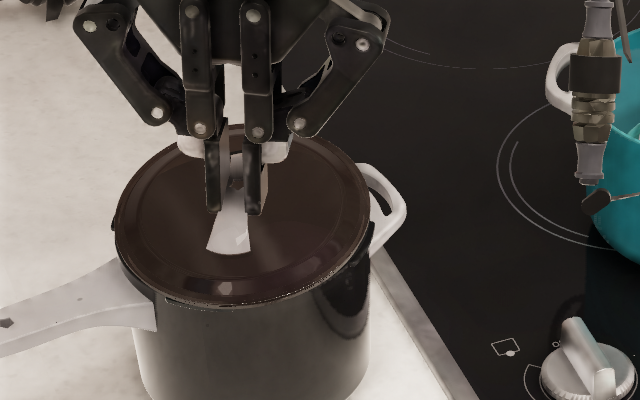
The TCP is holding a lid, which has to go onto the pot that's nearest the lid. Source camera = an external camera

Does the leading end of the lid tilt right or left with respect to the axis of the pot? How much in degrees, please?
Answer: 1.9° right

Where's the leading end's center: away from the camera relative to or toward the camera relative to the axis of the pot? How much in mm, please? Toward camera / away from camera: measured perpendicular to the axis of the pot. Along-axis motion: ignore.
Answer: 8.4 mm toward

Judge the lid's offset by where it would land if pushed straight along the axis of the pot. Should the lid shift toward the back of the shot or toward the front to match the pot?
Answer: Toward the back

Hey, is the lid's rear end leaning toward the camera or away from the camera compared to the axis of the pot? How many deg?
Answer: 7.3° toward

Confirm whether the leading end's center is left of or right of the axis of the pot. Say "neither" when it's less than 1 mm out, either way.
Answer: neither
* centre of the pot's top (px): (242, 224)
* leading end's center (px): (243, 219)
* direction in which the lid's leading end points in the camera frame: [0.08, 0.72, 0.69]
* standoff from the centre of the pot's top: 8.9 mm
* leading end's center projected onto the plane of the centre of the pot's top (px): (244, 235)
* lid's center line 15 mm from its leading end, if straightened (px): (240, 191)
